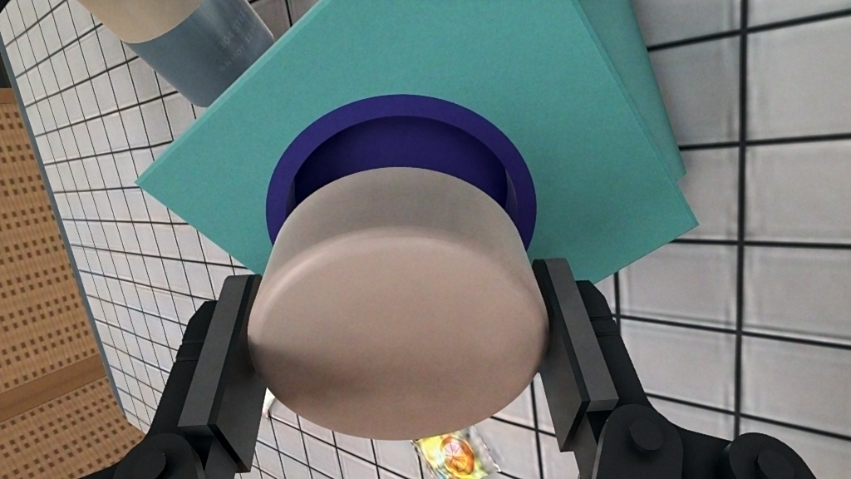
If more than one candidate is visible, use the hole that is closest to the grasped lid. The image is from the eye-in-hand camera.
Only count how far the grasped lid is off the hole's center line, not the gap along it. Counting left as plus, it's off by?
1 mm

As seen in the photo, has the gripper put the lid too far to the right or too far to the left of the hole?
It has put it too far to the left.

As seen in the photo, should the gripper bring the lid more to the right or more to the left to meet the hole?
It should bring it more to the right.

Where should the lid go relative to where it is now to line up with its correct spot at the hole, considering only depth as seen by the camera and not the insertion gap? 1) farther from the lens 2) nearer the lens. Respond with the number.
2
